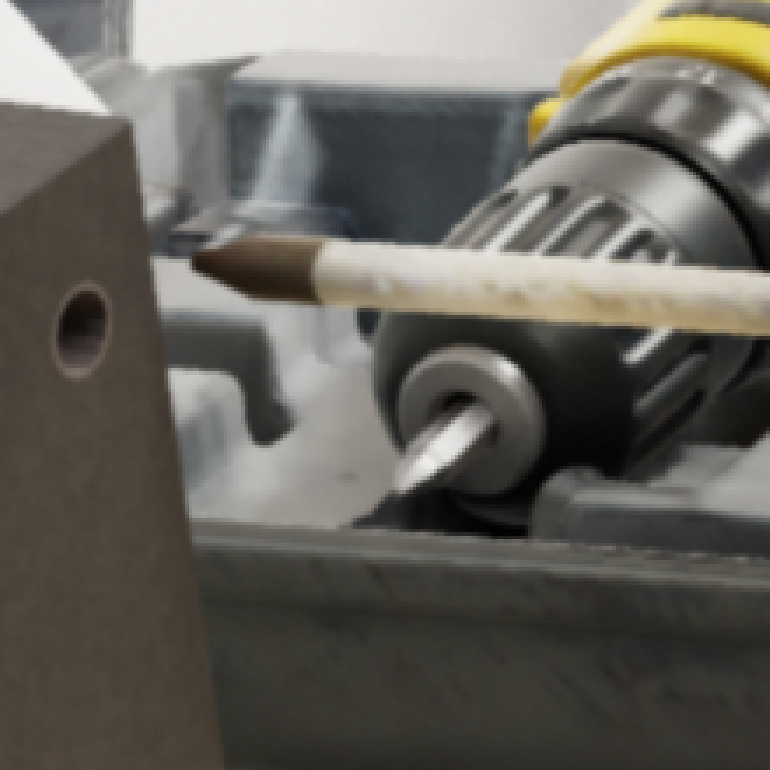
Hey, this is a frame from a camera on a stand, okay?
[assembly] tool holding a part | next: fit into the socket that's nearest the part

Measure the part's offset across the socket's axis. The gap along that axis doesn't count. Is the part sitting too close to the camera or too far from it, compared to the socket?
Too far
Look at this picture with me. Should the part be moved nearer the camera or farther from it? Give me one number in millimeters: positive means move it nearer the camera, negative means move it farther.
+7.3 mm
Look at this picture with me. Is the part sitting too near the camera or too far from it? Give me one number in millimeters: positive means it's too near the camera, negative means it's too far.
-7.3 mm
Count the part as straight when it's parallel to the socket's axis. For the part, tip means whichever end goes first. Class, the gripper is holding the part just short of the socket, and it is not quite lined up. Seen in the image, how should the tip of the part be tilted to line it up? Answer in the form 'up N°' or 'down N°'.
up 4°
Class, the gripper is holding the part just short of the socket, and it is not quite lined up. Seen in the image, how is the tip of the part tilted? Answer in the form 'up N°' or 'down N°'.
down 4°
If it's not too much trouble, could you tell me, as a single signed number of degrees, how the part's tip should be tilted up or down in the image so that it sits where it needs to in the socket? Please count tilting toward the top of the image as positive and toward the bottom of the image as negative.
+4°
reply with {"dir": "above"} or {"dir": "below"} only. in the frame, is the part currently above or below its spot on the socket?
{"dir": "above"}
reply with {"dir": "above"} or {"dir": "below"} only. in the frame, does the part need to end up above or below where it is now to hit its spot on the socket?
{"dir": "below"}
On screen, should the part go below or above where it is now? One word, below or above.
below
